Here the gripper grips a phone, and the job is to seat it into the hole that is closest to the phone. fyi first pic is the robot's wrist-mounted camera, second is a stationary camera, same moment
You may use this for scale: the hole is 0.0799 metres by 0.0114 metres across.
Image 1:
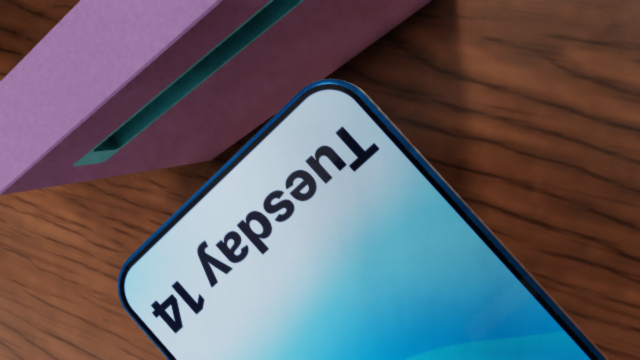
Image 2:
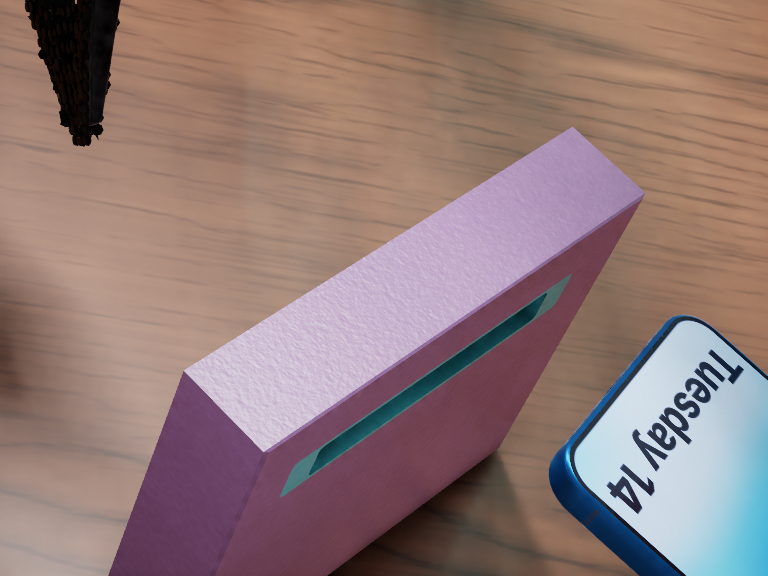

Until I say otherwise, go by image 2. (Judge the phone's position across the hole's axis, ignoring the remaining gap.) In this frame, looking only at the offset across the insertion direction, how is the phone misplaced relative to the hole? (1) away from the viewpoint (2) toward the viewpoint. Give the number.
2

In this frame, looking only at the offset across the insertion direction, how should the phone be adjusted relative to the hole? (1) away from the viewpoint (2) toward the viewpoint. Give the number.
1

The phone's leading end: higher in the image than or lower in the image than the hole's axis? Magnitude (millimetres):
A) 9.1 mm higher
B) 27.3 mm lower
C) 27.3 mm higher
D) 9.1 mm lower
C

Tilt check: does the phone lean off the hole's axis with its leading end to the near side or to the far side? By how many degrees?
12 deg to the near side

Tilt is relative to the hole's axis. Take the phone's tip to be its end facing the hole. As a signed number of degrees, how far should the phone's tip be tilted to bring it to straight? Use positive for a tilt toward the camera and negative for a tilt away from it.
-12°

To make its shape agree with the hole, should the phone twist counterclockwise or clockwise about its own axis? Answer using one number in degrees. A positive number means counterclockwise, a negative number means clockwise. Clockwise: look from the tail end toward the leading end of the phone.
11
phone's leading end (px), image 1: (214, 175)
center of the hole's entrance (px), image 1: (191, 79)
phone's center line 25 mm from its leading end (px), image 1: (287, 258)
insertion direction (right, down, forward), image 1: [-0.49, -0.86, 0.10]
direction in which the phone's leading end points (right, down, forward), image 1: [-0.67, -0.74, 0.04]
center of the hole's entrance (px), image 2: (433, 380)
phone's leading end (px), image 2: (612, 385)
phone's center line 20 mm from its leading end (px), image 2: (680, 446)
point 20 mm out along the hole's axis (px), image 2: (493, 439)
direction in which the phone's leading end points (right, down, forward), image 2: [-0.74, -0.67, 0.07]
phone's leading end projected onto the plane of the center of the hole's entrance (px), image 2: (503, 281)
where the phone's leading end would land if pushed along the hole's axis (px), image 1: (145, 50)

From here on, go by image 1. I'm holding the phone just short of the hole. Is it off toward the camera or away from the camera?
It's off toward the camera.
